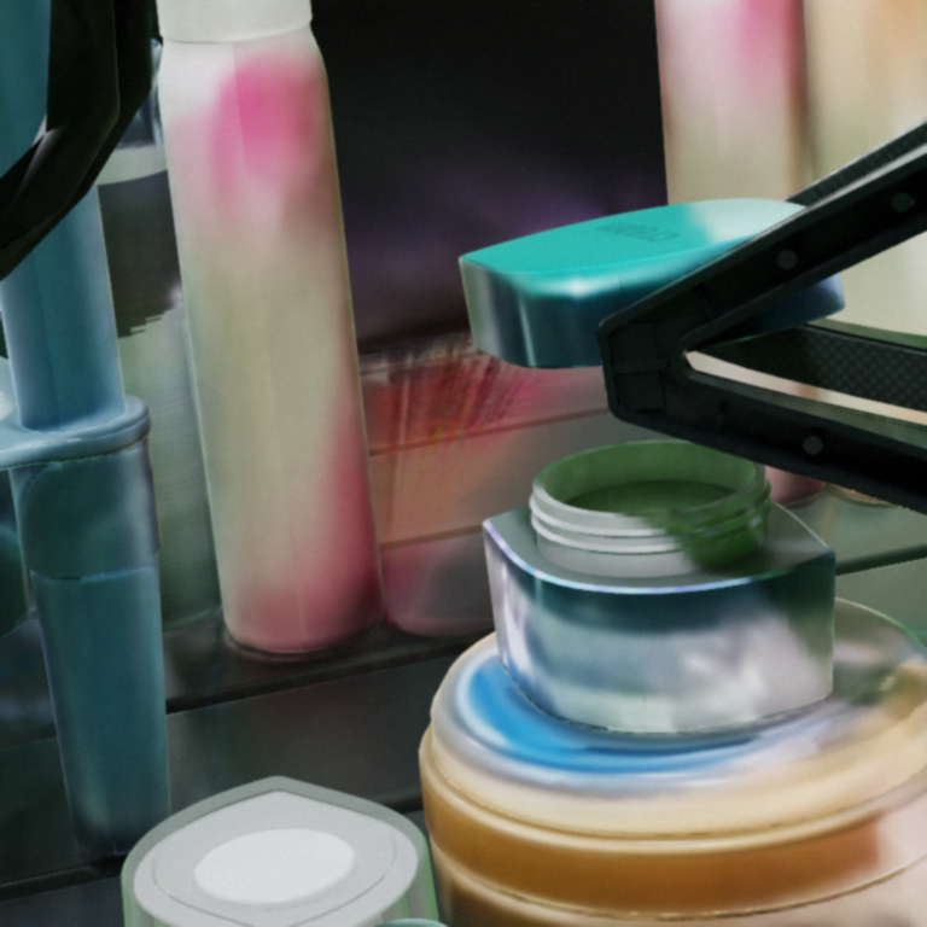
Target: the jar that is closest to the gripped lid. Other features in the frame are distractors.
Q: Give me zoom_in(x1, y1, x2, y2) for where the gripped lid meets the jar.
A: zoom_in(427, 140, 927, 640)
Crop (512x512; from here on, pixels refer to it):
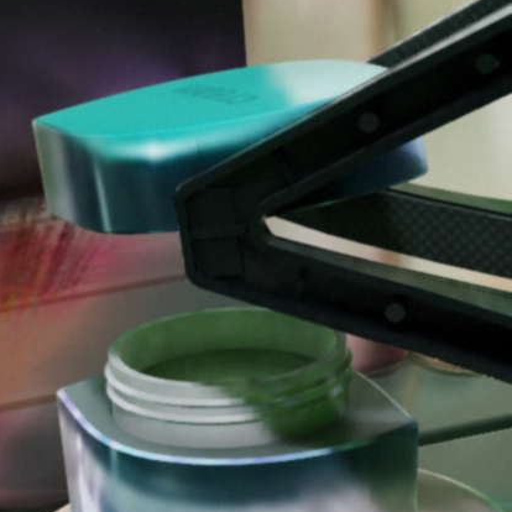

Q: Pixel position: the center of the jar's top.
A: (226, 345)

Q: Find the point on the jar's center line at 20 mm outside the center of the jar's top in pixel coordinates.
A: (218, 216)

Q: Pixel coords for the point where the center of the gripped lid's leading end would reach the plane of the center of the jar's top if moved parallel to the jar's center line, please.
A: (243, 353)

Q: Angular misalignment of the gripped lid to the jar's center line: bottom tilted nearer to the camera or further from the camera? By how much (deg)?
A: nearer, 7°

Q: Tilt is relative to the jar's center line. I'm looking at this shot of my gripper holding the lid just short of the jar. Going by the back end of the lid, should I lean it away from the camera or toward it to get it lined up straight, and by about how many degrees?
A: Toward the camera, 7°

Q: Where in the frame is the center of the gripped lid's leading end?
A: (232, 194)

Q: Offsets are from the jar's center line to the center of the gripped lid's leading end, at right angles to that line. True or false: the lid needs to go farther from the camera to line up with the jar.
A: True

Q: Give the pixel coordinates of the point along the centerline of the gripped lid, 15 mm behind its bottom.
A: (214, 93)

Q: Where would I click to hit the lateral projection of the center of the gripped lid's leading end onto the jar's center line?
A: (216, 186)

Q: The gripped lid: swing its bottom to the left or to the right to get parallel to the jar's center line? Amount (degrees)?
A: left, 6°

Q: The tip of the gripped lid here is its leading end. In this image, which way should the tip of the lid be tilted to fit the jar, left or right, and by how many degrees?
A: Left, 6 degrees

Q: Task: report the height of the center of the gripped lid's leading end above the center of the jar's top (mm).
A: 25 mm

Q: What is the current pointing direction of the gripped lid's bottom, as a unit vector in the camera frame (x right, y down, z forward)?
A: [0.19, 0.96, 0.20]
